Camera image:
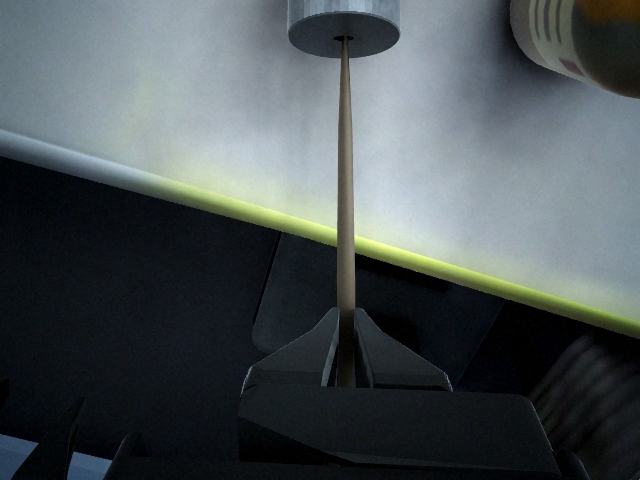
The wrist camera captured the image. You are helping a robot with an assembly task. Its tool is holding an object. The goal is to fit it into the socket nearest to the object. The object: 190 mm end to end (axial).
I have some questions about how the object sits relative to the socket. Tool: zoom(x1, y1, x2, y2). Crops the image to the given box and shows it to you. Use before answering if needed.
zoom(290, 20, 400, 130)
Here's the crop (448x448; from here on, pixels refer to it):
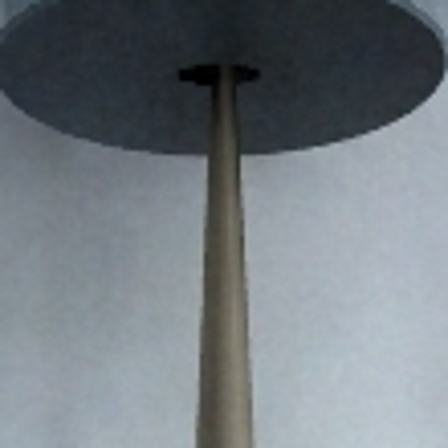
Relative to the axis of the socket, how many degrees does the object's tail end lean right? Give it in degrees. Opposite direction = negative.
+1
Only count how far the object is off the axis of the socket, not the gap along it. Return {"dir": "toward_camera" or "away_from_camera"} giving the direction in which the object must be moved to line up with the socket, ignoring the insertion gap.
{"dir": "away_from_camera"}
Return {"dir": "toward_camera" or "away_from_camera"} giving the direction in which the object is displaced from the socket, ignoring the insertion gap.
{"dir": "toward_camera"}
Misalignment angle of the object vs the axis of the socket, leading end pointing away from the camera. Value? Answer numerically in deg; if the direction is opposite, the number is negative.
-5
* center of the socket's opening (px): (218, 74)
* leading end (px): (223, 68)
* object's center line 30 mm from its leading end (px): (225, 389)
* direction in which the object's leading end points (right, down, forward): [-0.01, -1.00, -0.09]
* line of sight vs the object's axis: 73 degrees
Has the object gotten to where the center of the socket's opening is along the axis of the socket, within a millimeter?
yes
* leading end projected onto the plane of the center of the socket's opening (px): (223, 62)
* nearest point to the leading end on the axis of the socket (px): (218, 80)
